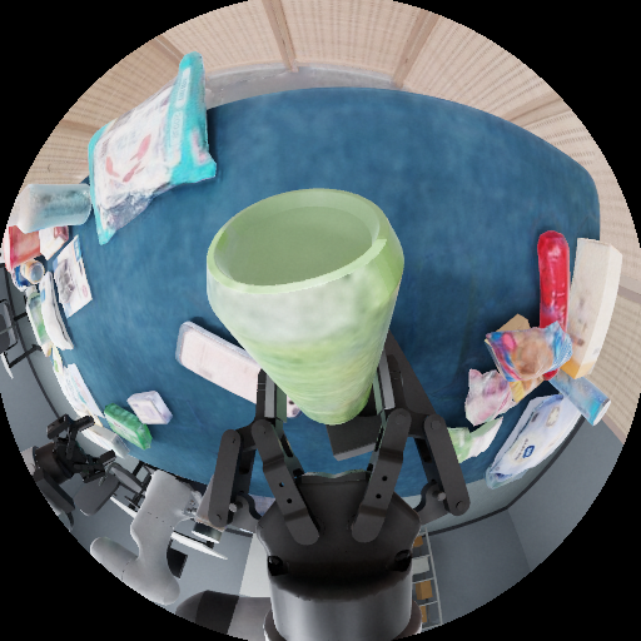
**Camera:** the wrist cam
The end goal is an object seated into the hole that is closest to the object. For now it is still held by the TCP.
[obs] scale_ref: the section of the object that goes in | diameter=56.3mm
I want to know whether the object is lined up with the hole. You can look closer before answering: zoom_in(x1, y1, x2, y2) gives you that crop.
zoom_in(190, 150, 590, 550)
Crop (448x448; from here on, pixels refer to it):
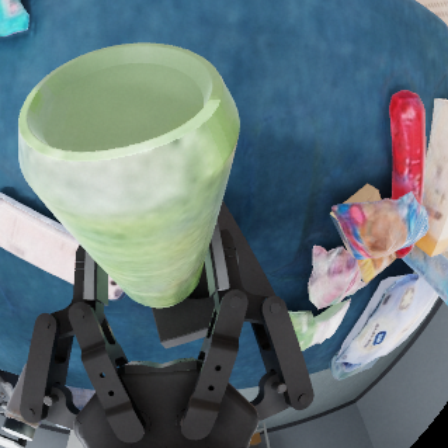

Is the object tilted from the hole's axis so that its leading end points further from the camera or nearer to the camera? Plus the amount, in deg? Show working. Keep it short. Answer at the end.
Leading end at (160,272)
50 mm back along its center line: (154,246)
If it were straight, that would be at (147,231)
The difference has a component of 14.4 px nearer to the camera
At about 1.48 px/mm, that's 14.4 / 1.48 = 9.7 mm
Its back end leans asin(9.7 / 50) = 11° that way, so its leading end points further from the camera
So: 11° further

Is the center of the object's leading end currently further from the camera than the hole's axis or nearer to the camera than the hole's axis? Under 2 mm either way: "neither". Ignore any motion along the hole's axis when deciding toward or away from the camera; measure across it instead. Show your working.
Leading end at (160,272), hole at (197,260)
Gap along the axis ≈ 7.1 mm
Pushed straight in, it lands at (161,276)
Its miss has a component of 8.3 px nearer to the camera
Scale that way ≈ 1.17 px/mm
Offset = 8.3 / 1.17 = 7.1 mm
So: Nearer

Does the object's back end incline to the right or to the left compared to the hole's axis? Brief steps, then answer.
Leading end at (160,272)
50 mm back along its center line: (154,246)
If it were straight, that would be at (147,231)
The difference has a component of 5.5 px to the right
At about 1.82 px/mm, that's 5.5 / 1.82 = 3.0 mm
Its back end leans asin(3.0 / 50) = 3° that way, so its leading end points to the left
So: Right
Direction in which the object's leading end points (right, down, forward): [0.12, 0.56, 0.82]
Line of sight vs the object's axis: 17°
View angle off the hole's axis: 29°
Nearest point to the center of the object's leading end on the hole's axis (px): (197,256)
